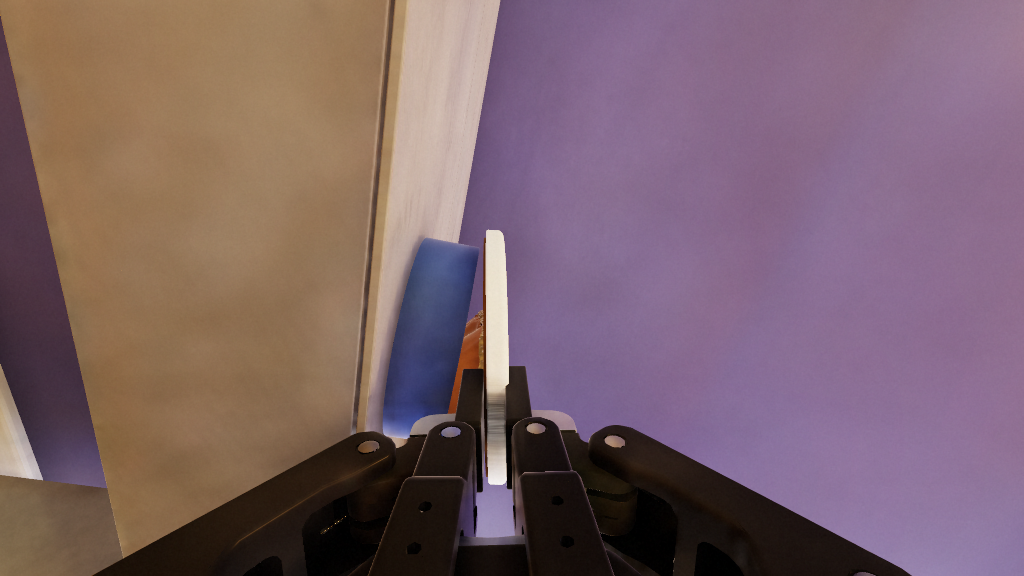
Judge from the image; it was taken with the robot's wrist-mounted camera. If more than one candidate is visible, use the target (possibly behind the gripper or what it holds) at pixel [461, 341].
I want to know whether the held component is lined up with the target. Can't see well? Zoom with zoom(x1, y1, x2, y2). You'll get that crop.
zoom(270, 136, 710, 576)
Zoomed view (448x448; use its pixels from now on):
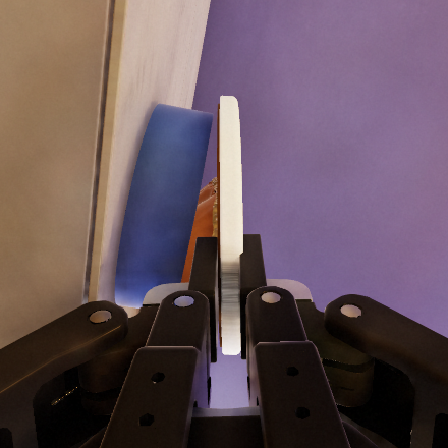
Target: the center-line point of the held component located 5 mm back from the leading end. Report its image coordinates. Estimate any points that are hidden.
(231, 219)
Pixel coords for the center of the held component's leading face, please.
(219, 219)
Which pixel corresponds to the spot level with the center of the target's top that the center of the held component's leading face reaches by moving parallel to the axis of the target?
(194, 215)
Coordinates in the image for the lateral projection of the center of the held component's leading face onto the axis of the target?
(216, 212)
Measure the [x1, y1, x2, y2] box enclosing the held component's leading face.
[216, 95, 220, 354]
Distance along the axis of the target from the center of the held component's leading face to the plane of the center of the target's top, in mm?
10 mm
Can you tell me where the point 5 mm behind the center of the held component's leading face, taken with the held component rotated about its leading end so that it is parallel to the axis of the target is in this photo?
(230, 222)
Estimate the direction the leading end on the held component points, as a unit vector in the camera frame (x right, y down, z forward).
[-1.00, 0.01, -0.05]
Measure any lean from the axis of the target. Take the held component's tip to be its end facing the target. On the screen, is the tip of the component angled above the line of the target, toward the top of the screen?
No
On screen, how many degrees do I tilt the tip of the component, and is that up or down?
10.9°, up
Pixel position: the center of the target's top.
(195, 209)
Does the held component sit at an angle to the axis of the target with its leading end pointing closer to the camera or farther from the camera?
farther
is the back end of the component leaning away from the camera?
no
